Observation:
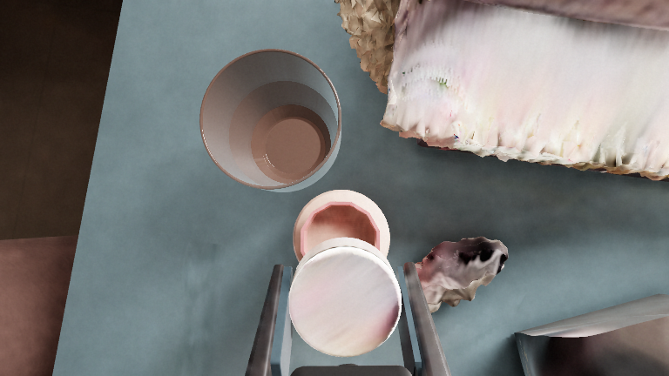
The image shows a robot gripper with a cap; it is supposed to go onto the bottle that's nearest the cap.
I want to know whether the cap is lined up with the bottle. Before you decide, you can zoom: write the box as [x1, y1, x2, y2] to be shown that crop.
[200, 126, 450, 376]
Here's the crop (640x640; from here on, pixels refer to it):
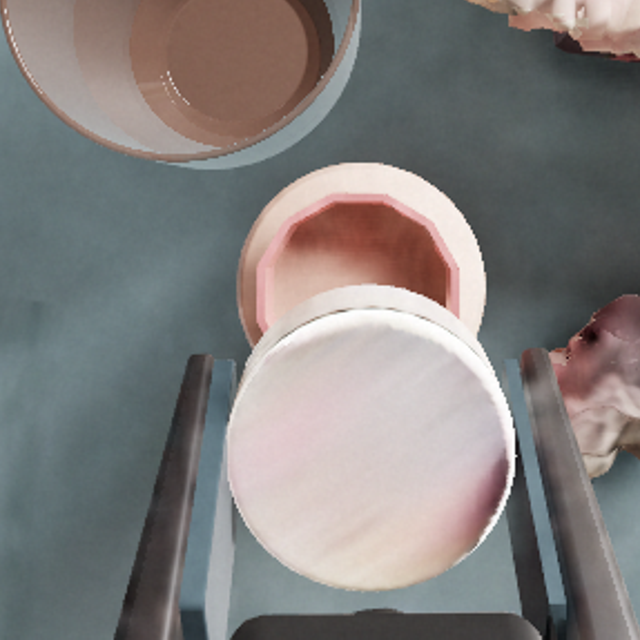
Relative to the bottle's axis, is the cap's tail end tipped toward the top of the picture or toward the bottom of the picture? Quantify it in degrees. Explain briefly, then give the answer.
Leading end at (368, 409)
10 mm back along its center line: (369, 433)
If it were straight, that would be at (367, 420)
The difference has a component of 13.3 px toward the bottom of the picture
At about 6.85 px/mm, that's 13.3 / 6.85 = 1.9 mm
Its tail end leans asin(1.9 / 10) = 11° that way, so its leading end points toward the top of the picture
Answer: down, 11°
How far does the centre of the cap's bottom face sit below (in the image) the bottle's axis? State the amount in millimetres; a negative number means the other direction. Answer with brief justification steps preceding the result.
Leading end at (368, 409), bottle at (358, 294)
Gap along the axis ≈ 11.2 mm
Pushed straight on, it lands at (368, 398)
Its miss has a component of 104.5 px toward the bottom of the picture
Scale that way ≈ 6.0 px/mm
Offset = 104.5 / 6.0 = 17.4 mm
Answer: +17.4
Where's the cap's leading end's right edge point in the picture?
(498, 409)
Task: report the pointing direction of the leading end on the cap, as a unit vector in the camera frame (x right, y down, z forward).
[0.00, -0.13, 0.99]
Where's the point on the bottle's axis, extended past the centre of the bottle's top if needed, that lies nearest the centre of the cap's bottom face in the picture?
(356, 298)
